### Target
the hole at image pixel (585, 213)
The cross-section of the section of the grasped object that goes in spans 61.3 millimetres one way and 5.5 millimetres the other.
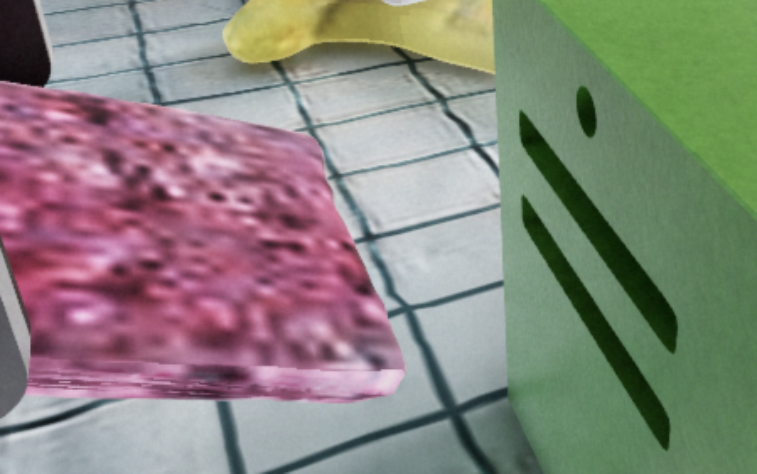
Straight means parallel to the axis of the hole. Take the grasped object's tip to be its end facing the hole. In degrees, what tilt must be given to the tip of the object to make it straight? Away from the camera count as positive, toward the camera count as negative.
-14°
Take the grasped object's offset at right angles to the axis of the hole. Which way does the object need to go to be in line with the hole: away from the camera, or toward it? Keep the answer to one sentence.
It needs to go away from the camera.
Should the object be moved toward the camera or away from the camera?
away from the camera
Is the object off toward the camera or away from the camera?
toward the camera
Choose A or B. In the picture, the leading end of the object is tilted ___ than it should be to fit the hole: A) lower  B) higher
A
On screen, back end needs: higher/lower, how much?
Lower, 18°
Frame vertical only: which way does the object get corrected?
Toward the bottom
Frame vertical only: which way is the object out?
Toward the top
